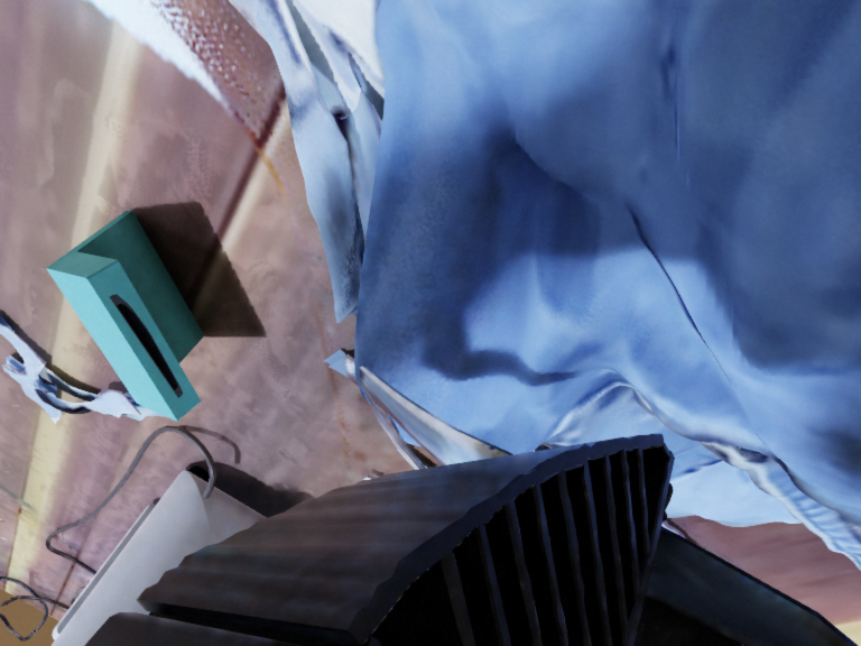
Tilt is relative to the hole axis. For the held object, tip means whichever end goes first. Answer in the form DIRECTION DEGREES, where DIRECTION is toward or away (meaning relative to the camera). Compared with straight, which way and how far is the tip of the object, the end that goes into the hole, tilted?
away 31

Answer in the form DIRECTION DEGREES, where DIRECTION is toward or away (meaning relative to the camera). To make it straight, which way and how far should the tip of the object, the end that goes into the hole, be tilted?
toward 31

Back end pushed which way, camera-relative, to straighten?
Away from the camera.

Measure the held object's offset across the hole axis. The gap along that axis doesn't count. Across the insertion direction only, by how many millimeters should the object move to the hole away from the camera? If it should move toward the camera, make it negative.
-4.3 mm

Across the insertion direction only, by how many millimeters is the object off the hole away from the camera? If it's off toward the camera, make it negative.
+4.3 mm
